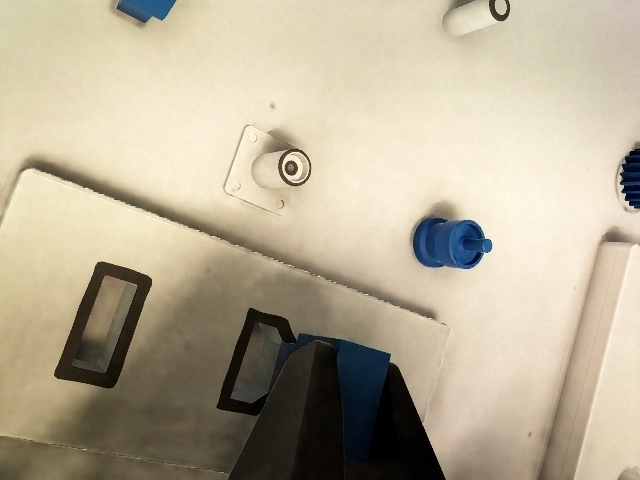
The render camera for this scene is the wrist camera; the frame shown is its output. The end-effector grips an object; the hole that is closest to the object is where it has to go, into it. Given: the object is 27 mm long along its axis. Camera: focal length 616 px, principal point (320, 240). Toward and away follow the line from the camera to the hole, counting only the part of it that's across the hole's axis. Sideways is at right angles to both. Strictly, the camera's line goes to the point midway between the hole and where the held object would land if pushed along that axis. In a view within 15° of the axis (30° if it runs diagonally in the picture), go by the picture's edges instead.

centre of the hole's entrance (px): (261, 364)
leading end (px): (287, 381)
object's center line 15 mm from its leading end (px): (321, 391)
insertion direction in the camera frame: [-0.51, -0.04, 0.86]
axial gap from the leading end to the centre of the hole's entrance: 9.0 mm
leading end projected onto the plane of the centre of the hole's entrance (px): (269, 372)
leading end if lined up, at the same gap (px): (278, 373)
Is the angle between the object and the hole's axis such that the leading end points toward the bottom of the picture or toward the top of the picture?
down
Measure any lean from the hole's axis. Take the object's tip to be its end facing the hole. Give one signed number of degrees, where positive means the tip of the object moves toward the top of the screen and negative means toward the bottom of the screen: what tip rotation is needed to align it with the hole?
4.9
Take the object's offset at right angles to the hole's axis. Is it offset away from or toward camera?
Away
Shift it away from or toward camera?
Toward
